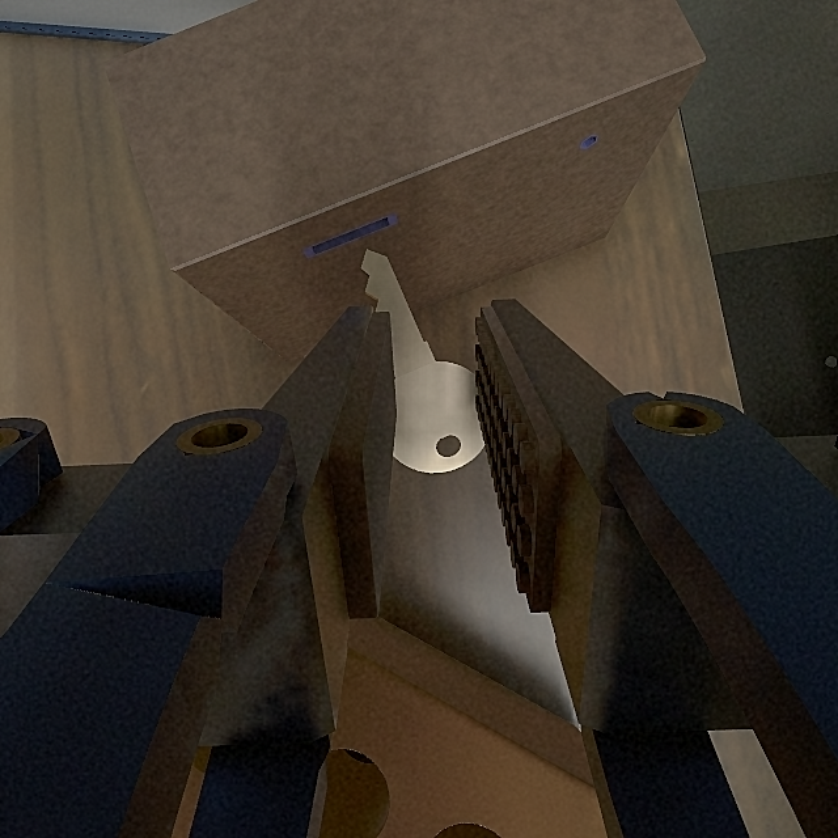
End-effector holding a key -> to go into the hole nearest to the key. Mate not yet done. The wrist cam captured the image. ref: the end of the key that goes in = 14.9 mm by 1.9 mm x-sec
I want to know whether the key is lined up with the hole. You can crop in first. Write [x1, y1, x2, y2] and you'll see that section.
[100, 110, 530, 540]
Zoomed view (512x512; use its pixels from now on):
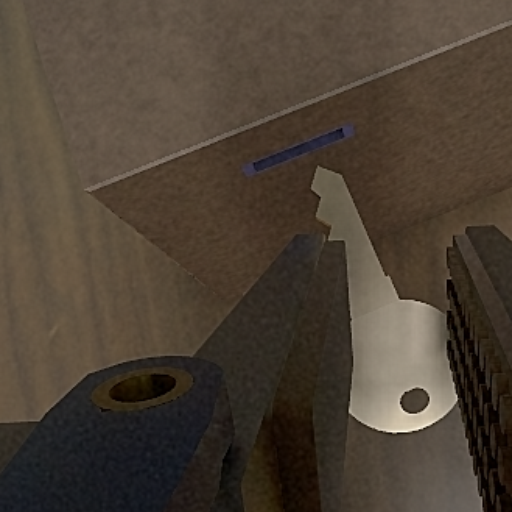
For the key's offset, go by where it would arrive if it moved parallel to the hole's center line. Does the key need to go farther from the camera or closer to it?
Farther from the camera, by 3 mm.
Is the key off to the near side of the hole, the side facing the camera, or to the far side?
near
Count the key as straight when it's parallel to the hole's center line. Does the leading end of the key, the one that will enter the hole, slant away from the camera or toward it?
toward
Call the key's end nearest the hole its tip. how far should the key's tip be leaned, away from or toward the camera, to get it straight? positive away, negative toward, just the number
+6°
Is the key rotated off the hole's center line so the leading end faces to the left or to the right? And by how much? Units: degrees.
Left, 1°
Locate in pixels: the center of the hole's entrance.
(298, 150)
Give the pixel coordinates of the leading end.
(319, 167)
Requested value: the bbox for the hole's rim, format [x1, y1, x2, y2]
[251, 127, 344, 172]
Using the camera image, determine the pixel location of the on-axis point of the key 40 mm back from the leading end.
(411, 395)
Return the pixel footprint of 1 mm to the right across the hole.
5.9
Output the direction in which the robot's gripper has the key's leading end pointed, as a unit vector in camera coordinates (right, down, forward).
[-0.37, -0.93, 0.06]
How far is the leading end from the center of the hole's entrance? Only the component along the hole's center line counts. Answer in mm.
6 mm
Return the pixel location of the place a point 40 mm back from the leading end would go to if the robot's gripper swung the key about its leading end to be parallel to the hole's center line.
(408, 395)
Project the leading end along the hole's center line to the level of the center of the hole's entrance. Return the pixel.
(307, 137)
